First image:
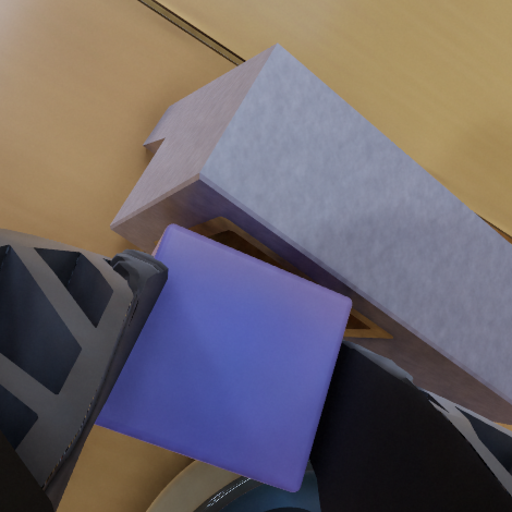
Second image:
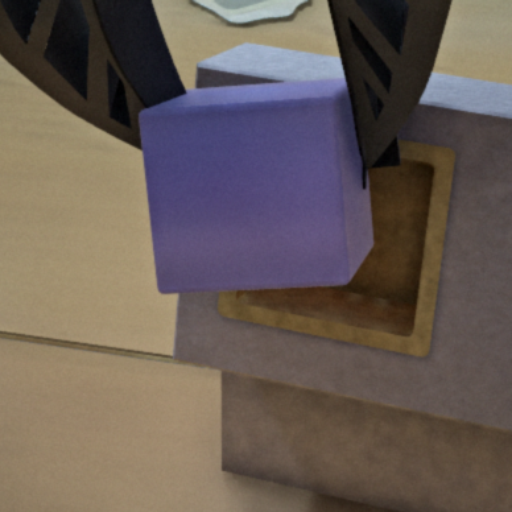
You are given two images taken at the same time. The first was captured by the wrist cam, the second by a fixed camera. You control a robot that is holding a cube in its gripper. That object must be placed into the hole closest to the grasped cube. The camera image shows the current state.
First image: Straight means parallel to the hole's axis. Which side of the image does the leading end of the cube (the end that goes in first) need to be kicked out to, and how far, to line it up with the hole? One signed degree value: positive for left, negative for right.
-8.5°
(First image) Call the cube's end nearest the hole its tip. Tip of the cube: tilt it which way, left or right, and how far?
8.5° to the right
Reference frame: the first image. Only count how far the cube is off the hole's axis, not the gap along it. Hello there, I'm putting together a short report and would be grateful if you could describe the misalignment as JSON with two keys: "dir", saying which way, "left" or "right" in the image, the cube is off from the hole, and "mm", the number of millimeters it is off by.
{"dir": "left", "mm": 4.3}
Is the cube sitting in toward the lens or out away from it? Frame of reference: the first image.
in
